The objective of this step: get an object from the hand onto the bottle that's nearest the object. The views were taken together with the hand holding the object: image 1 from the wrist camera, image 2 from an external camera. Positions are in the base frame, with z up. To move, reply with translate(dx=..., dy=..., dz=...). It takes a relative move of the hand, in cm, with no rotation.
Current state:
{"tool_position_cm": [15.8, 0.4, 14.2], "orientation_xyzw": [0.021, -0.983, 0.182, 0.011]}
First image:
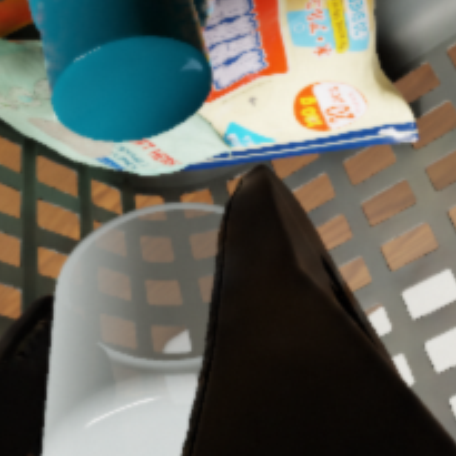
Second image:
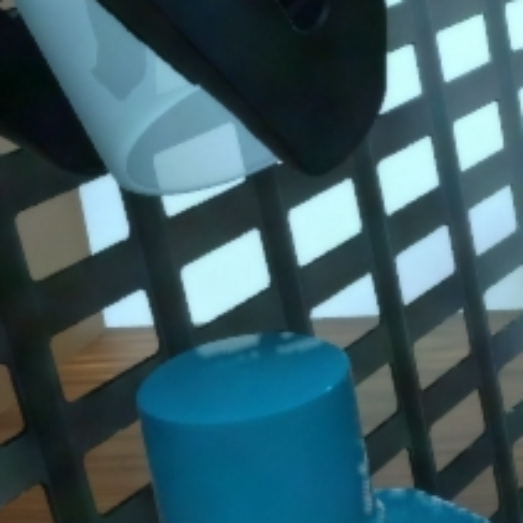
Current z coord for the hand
14.2 cm

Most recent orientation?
[0.021, -0.983, 0.182, 0.011]

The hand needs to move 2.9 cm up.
translate(dx=0.0, dy=0.0, dz=2.9)
